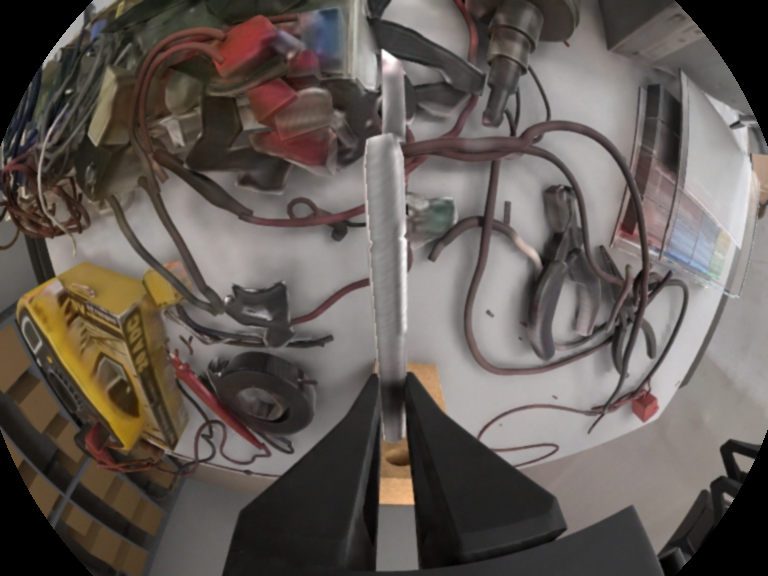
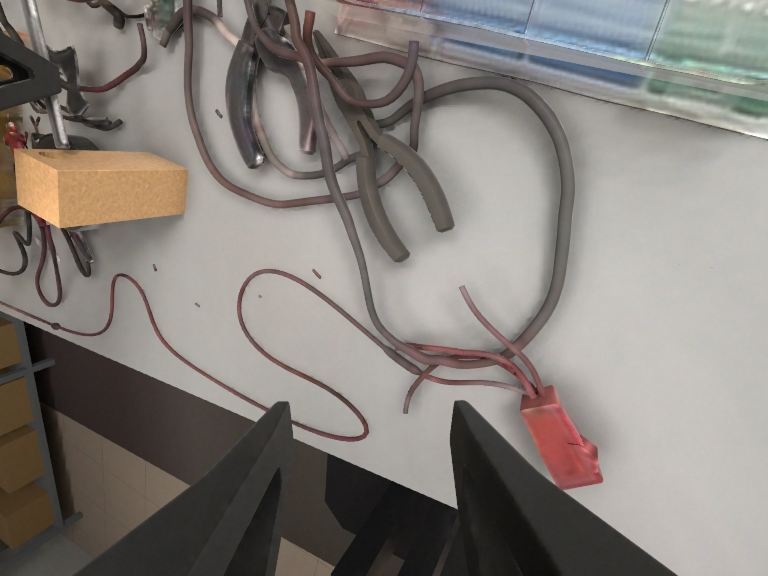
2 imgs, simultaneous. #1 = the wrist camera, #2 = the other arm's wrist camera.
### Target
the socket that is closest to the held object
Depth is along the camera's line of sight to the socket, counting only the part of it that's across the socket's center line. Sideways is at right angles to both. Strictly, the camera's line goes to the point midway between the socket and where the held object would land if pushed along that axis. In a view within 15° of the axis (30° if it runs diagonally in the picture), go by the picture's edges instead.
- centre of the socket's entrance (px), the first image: [399, 457]
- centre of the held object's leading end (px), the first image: [393, 439]
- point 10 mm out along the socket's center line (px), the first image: [404, 446]
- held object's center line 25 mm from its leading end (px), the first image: [392, 411]
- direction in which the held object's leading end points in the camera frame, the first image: [0.04, 0.86, 0.51]
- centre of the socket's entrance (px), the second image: [50, 155]
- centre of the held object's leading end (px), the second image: [63, 149]
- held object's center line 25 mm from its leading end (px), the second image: [52, 105]
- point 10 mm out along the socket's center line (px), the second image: [49, 138]
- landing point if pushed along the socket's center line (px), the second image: [63, 154]
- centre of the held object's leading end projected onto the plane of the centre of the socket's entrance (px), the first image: [392, 442]
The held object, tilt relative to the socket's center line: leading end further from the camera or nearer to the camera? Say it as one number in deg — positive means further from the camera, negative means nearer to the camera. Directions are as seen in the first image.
8
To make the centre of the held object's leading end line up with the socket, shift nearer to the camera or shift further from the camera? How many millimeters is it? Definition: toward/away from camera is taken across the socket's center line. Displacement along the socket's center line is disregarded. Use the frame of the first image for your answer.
7.4 mm nearer
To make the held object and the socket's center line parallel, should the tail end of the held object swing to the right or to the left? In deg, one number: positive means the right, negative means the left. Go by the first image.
9
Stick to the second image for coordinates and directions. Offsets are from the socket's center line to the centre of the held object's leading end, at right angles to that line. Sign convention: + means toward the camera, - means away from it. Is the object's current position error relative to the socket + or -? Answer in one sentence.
The error is -.
